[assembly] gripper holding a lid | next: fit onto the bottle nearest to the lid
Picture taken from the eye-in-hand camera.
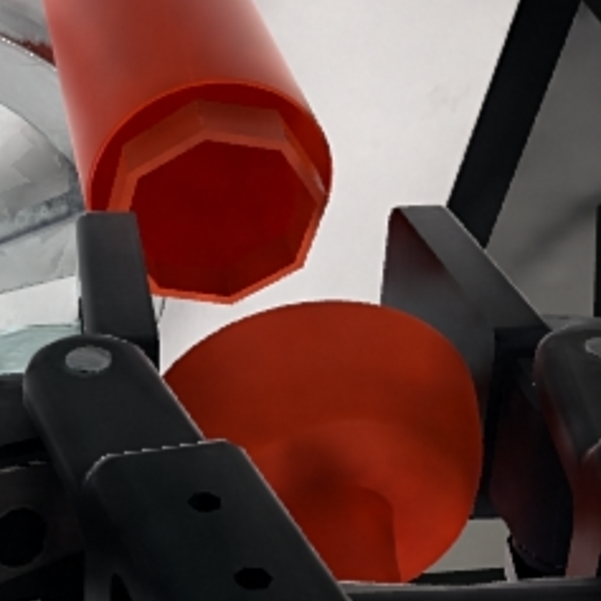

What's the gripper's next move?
Move the lid 3.5 mm left and 4.8 mm farther from the camera. Then guide it straight on.
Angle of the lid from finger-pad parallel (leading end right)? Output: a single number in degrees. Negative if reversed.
0
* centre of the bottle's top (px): (217, 221)
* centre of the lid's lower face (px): (303, 427)
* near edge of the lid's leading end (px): (272, 304)
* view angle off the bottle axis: 37°
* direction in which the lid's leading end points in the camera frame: [-0.03, -0.60, 0.80]
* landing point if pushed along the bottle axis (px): (236, 187)
